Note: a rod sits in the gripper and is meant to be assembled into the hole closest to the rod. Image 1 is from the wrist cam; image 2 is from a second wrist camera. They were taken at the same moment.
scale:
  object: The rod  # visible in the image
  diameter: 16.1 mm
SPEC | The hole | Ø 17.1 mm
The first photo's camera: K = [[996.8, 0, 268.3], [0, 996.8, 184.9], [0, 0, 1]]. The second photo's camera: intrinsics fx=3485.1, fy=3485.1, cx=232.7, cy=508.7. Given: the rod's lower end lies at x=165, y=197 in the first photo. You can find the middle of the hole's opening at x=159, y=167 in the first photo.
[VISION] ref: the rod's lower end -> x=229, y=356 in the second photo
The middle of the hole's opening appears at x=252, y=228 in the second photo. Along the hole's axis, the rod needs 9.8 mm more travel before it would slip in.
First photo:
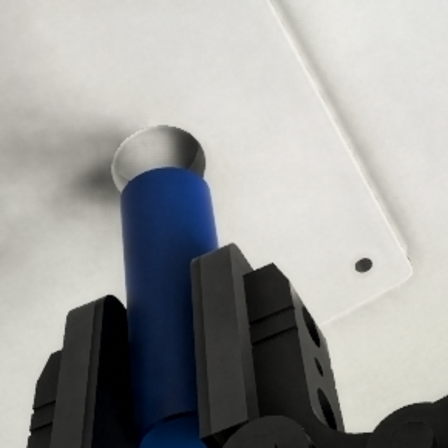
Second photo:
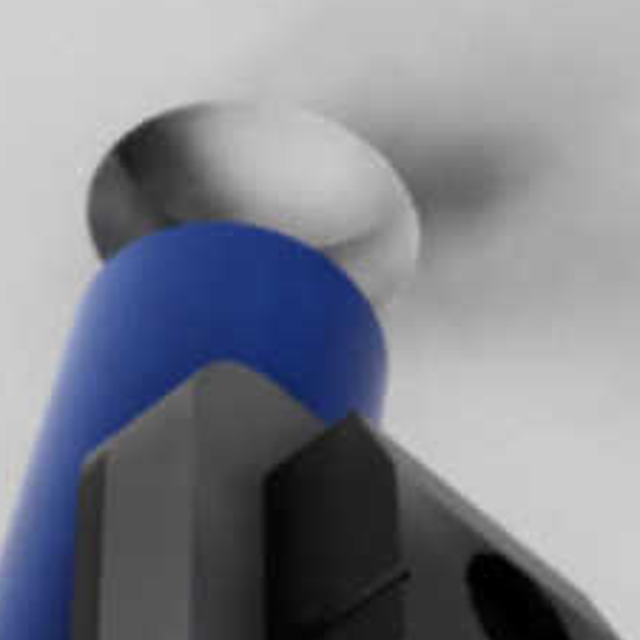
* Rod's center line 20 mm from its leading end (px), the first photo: x=175, y=285
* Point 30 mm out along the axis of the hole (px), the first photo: x=183, y=263
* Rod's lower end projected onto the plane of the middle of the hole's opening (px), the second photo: x=252, y=222
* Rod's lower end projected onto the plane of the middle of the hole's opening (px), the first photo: x=158, y=169

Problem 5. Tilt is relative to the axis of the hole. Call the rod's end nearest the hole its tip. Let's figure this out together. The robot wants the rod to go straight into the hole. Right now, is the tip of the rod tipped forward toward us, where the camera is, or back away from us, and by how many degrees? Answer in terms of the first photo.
Forward toward us, 12 degrees.

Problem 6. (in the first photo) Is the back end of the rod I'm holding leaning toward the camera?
No.

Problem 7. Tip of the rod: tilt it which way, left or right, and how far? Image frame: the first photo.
6° to the left

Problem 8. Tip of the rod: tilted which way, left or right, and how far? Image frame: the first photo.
6° to the right

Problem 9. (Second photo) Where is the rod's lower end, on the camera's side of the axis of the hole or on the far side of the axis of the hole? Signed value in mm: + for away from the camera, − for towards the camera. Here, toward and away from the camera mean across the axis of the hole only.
-0.4
